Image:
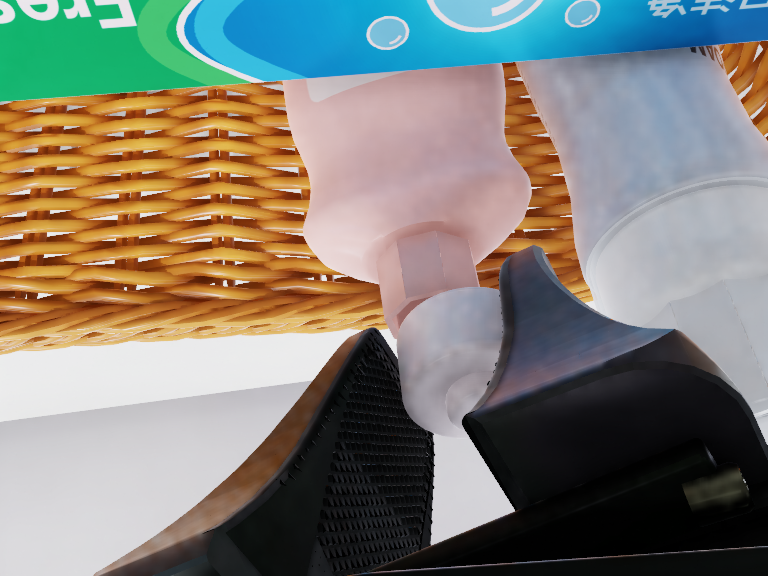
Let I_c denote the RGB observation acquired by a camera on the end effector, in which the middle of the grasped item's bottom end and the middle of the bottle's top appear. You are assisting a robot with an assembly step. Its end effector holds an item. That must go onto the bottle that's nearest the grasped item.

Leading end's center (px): [465, 334]
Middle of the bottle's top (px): [435, 318]
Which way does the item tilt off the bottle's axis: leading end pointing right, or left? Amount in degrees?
Right, 1°
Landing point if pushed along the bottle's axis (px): [457, 296]
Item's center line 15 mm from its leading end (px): [477, 398]
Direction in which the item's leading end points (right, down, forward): [-0.07, -0.69, 0.72]
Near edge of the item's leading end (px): [456, 284]
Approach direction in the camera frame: [-0.12, -0.82, 0.55]
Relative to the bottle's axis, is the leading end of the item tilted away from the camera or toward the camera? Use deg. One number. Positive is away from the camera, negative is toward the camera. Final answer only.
13
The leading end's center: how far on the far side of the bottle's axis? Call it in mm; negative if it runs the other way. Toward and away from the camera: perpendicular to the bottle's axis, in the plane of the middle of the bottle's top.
-6.3
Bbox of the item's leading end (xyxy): [395, 283, 534, 379]
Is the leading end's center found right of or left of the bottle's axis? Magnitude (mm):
Right, 4.9 mm
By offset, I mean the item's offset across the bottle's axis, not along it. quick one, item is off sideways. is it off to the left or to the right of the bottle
to the right
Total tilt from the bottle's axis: 13°
